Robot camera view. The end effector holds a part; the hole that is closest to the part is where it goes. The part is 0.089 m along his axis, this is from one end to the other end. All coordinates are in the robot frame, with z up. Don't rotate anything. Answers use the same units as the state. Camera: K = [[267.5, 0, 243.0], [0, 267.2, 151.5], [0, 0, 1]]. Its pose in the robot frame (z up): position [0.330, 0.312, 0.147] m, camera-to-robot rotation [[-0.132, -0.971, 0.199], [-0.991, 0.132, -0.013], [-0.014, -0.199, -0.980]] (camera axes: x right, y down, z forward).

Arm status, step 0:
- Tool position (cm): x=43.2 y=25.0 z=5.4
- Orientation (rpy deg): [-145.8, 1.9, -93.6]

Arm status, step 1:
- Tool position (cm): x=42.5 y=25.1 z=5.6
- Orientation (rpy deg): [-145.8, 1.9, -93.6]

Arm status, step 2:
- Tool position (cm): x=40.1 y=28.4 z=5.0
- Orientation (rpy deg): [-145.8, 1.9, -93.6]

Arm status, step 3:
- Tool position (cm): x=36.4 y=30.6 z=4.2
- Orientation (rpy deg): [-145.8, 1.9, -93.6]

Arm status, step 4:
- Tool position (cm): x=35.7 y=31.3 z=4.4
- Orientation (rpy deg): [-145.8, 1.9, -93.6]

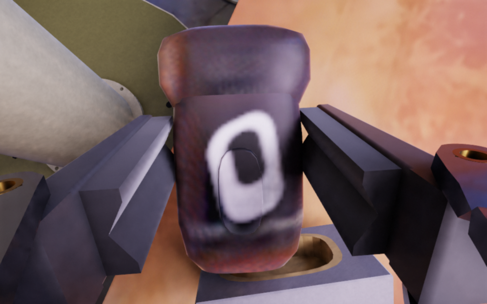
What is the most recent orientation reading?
[-145.8, 1.9, -93.6]

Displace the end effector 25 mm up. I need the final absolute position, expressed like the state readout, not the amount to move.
x=35.7 y=31.3 z=6.9

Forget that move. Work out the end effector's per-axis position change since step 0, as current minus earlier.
x=-7.5 y=6.3 z=-1.0

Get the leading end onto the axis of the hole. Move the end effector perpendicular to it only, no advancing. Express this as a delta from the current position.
x=0.2 y=-1.5 z=-0.5
